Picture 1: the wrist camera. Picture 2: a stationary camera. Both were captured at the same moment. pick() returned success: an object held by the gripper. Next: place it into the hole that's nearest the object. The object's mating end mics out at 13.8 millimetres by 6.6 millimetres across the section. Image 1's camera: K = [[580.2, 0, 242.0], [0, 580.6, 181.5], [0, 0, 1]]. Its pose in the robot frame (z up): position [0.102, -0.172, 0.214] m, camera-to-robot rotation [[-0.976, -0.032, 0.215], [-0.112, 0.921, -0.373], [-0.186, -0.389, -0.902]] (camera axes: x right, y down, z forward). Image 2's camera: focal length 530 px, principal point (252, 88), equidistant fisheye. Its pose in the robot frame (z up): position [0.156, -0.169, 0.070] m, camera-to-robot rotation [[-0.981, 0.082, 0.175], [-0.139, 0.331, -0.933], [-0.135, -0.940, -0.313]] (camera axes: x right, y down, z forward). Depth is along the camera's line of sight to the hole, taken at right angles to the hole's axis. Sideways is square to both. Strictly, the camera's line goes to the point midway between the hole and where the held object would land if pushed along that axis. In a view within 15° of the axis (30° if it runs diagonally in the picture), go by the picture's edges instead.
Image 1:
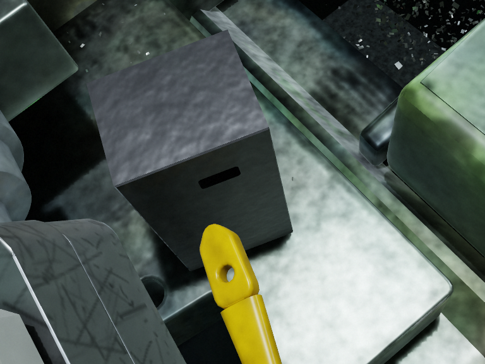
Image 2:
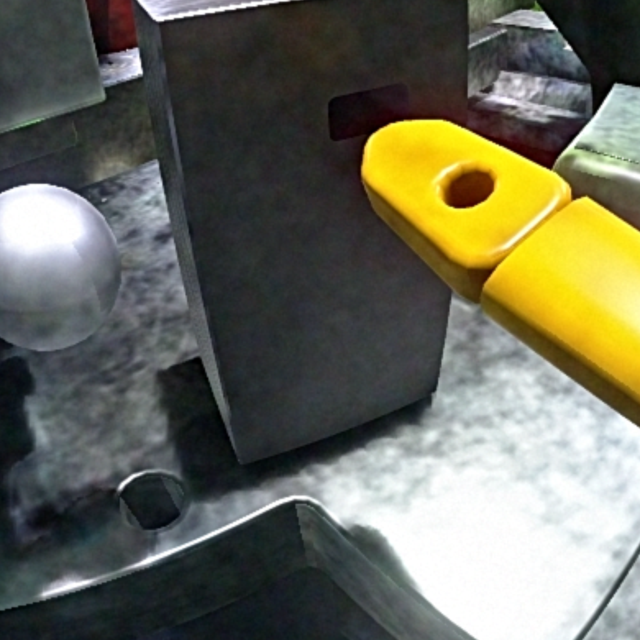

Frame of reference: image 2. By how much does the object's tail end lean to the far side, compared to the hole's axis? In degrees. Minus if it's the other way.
1
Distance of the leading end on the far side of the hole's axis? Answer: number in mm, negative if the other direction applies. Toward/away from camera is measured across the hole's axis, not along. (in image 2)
-6.9
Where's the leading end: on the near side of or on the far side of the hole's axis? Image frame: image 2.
Near side
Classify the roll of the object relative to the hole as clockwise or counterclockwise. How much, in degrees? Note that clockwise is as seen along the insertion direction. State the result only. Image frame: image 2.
19 degrees counterclockwise
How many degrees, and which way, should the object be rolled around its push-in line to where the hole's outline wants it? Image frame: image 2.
19° clockwise.
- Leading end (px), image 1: (213, 226)
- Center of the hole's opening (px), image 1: (219, 177)
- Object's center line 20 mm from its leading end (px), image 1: (233, 282)
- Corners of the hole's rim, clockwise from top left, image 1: (197, 181), (237, 165), (241, 174), (202, 189)
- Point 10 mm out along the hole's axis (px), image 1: (228, 203)
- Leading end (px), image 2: (383, 147)
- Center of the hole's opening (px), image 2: (369, 111)
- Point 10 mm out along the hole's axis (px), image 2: (404, 132)
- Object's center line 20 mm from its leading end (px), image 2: (489, 221)
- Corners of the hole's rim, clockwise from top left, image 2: (327, 98), (407, 81), (408, 123), (329, 143)
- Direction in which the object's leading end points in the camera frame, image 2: [-0.31, -0.27, 0.91]
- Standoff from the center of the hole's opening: 16.6 mm
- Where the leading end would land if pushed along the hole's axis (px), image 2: (327, 107)
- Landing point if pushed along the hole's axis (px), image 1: (198, 182)
